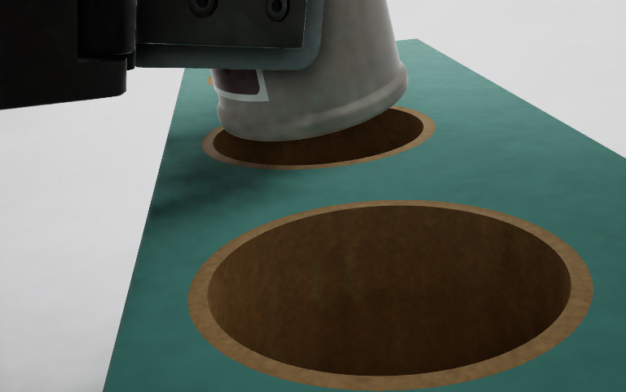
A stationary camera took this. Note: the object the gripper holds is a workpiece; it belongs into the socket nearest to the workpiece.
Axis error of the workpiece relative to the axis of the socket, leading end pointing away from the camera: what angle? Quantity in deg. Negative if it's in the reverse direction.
+7

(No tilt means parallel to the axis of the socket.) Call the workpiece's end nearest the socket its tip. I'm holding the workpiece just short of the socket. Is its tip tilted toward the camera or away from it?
Away from the camera.

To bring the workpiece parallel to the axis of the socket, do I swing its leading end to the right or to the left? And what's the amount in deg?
7 degrees left
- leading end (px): [313, 101]
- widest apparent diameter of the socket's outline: 212 px
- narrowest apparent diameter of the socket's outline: 58 px
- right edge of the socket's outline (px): [422, 122]
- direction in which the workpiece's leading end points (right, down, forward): [0.20, 0.87, 0.45]
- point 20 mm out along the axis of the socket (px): [310, 45]
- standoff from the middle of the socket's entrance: 7 mm
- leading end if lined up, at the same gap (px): [315, 102]
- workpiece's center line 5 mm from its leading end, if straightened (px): [311, 80]
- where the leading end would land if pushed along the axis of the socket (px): [316, 130]
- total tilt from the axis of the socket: 9 degrees
